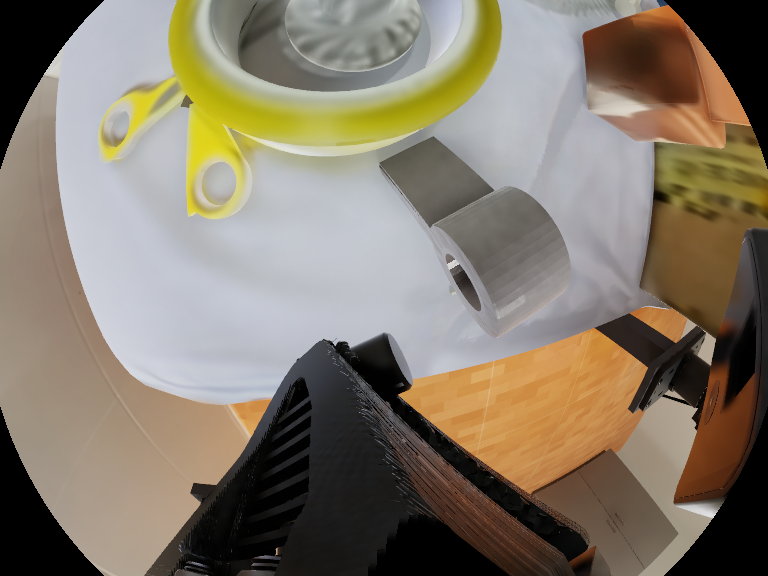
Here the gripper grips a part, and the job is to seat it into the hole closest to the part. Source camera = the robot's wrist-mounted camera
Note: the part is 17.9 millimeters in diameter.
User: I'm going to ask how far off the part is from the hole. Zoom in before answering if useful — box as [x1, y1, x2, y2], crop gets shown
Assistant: [340, 190, 620, 470]
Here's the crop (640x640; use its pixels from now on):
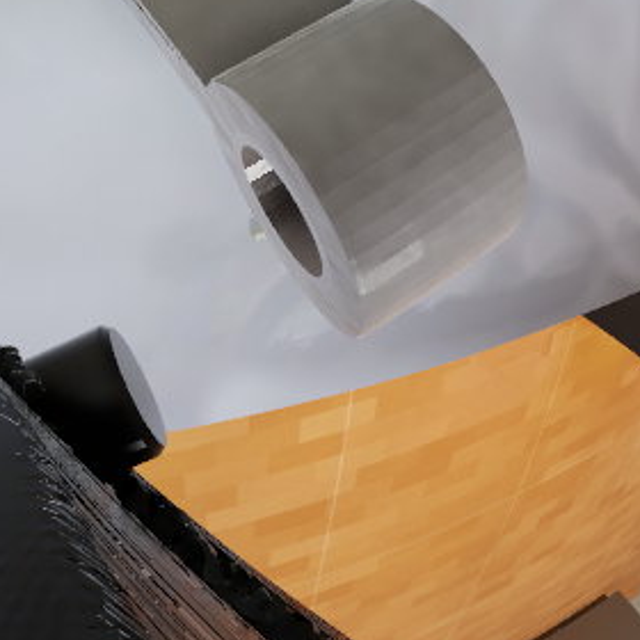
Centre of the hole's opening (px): (280,212)
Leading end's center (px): (139,386)
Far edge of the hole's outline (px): (270,223)
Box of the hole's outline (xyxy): [240, 145, 322, 277]
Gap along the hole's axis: 26.8 mm
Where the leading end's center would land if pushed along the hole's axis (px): (326,276)
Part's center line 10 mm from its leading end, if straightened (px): (69,423)
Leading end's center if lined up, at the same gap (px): (103,315)

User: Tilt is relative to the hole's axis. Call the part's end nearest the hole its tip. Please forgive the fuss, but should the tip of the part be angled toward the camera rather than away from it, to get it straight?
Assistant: No

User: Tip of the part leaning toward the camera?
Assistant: Yes

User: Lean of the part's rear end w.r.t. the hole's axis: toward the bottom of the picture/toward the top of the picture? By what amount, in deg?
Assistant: Up, 4 deg

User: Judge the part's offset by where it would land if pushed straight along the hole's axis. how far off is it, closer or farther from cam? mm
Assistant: closer, 3.9 mm

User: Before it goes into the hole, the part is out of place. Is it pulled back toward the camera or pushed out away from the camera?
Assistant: Pulled back
